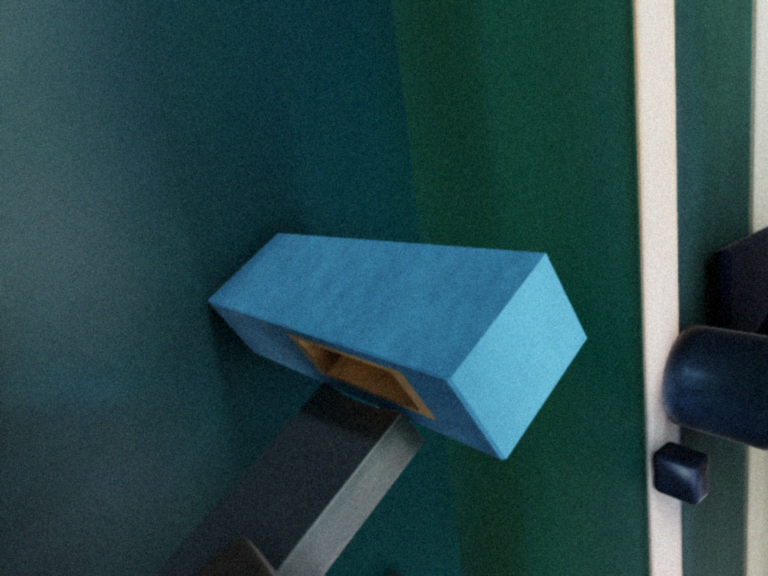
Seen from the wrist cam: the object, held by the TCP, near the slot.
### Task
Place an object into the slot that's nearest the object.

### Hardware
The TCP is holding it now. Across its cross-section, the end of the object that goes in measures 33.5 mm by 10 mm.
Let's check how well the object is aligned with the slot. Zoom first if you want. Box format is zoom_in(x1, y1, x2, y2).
zoom_in(270, 270, 540, 540)
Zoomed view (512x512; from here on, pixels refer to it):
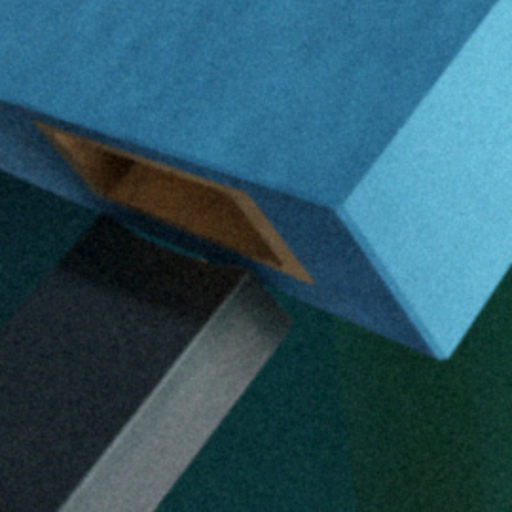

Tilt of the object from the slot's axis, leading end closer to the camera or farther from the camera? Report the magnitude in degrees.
closer, 0.9°

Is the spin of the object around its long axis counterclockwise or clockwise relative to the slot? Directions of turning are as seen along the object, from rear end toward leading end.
counterclockwise

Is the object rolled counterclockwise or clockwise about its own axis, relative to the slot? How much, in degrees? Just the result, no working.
counterclockwise, 3.7°

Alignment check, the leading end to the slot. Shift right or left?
left

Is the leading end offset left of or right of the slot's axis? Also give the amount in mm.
right, 8.2 mm

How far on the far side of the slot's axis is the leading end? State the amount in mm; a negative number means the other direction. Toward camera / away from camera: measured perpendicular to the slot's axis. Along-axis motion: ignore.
10.3

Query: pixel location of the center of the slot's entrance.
(159,194)

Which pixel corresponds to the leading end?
(191,262)

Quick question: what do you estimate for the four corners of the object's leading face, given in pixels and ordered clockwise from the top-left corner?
(102,208), (251,269), (297,324), (144,256)

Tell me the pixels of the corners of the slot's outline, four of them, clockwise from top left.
(52,131), (229,193), (285,267), (105,194)

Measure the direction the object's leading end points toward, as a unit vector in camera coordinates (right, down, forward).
[0.62, -0.69, 0.37]

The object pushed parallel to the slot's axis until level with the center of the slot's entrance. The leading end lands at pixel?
(197,255)
